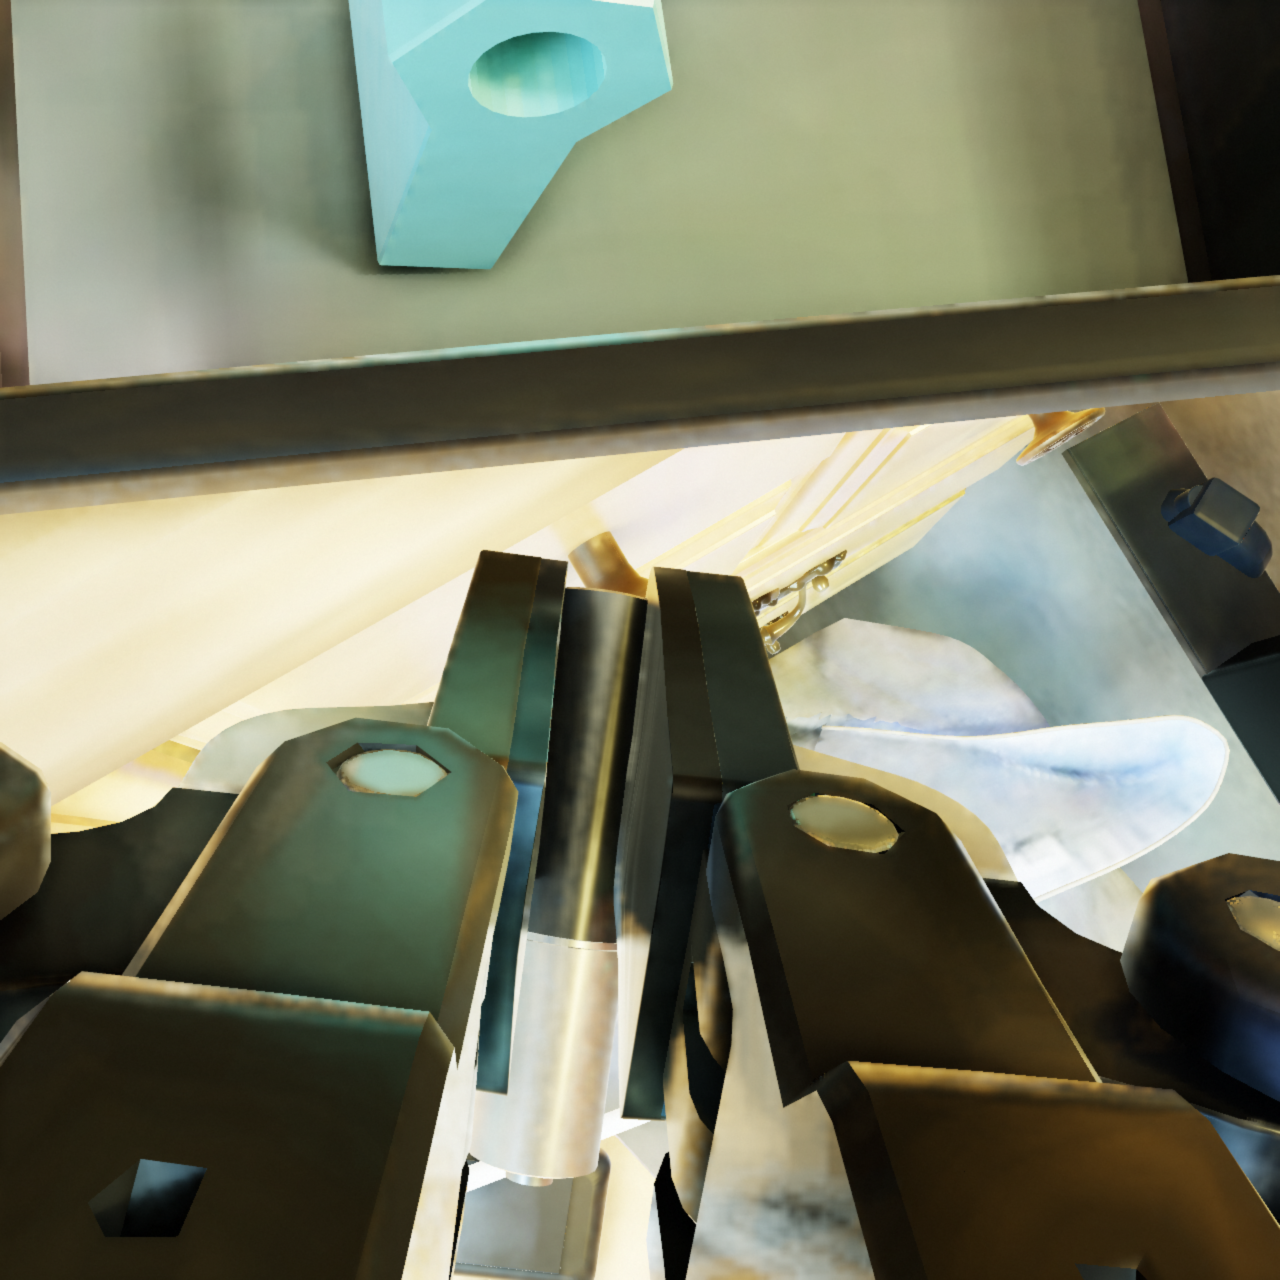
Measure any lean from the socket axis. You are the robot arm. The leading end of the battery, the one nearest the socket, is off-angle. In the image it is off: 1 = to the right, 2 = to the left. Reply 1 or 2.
1

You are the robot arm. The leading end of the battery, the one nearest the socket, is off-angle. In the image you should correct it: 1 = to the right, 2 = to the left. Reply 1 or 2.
2

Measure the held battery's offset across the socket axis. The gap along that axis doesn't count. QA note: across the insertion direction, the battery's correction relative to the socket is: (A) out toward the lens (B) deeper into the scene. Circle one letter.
B
